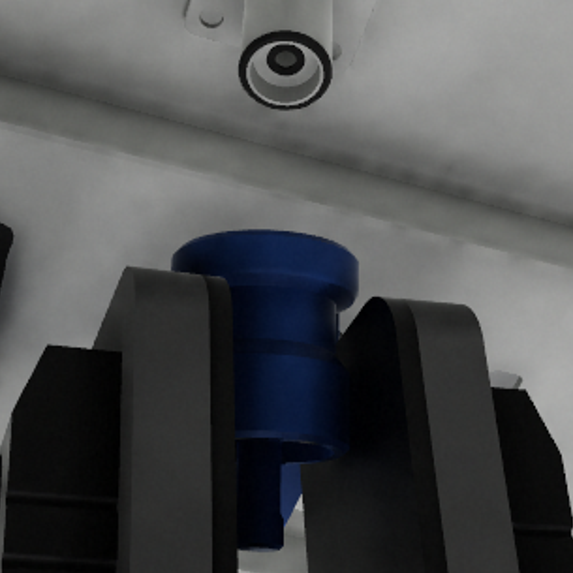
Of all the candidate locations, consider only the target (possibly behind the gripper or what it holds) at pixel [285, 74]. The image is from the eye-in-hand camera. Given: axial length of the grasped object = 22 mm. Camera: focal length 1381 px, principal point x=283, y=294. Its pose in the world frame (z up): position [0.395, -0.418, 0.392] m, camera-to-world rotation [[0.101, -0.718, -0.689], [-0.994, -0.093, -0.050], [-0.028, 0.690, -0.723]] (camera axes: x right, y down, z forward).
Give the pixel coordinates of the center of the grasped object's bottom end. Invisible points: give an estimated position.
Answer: x=265, y=257
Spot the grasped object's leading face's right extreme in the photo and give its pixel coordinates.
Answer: x=359, y=260
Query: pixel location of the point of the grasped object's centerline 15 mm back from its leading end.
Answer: x=259, y=452
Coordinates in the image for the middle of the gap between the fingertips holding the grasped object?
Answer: x=271, y=428
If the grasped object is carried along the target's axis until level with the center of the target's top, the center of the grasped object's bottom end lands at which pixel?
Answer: x=275, y=75
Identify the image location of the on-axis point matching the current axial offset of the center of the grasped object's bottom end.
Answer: x=276, y=255
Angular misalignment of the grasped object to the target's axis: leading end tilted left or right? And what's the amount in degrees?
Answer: 1° left
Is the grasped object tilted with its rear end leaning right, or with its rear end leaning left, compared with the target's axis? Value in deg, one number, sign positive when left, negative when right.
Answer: -1
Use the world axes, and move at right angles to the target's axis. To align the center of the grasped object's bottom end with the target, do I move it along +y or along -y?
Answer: -y
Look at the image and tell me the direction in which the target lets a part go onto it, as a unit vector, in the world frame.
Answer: [0.00, 0.00, -1.00]
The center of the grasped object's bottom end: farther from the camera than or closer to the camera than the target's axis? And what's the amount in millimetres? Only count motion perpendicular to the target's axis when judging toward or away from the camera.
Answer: 0.2 mm farther
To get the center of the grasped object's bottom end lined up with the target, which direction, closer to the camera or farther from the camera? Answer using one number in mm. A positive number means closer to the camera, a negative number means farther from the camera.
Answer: 0.2
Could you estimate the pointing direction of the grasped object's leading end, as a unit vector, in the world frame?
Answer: [0.51, 0.05, -0.86]
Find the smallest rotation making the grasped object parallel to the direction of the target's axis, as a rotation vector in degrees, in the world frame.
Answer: [-3, 30, 0]
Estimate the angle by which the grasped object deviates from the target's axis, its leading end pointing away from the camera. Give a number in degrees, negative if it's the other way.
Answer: -31
